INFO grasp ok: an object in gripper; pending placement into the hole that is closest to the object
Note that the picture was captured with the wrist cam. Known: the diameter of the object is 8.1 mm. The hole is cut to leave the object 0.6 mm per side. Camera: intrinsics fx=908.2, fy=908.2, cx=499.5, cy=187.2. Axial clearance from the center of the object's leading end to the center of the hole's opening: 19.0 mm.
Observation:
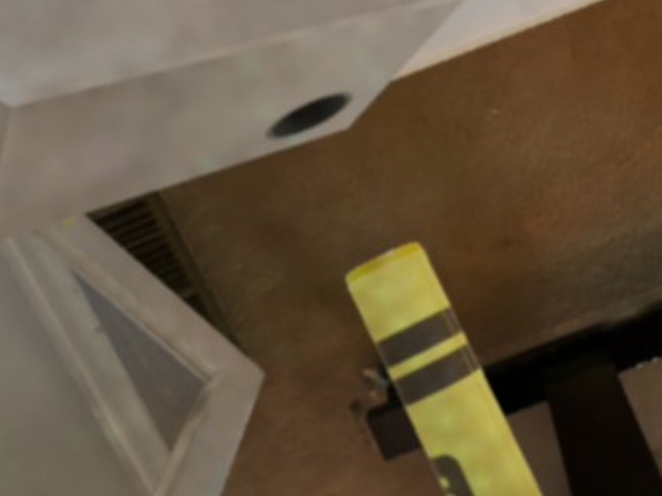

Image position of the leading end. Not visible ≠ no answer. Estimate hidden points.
(381, 258)

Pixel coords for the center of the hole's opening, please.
(309, 116)

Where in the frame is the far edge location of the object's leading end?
(382, 261)

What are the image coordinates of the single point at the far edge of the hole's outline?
(314, 125)

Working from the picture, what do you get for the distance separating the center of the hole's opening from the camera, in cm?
10.4 cm

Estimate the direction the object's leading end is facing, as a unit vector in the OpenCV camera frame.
[-0.44, -0.89, 0.10]

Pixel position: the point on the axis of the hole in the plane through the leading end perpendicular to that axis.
(386, 266)

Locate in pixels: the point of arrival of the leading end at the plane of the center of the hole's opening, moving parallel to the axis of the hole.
(296, 91)

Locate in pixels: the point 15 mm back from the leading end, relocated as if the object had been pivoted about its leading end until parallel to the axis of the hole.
(451, 396)

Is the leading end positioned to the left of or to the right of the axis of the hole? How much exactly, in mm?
0.1 mm left

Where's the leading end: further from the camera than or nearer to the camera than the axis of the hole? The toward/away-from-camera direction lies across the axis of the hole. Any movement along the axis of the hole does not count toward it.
nearer

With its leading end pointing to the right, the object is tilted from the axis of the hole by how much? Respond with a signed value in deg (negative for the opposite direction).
1

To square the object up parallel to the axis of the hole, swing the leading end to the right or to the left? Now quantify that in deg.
1° left
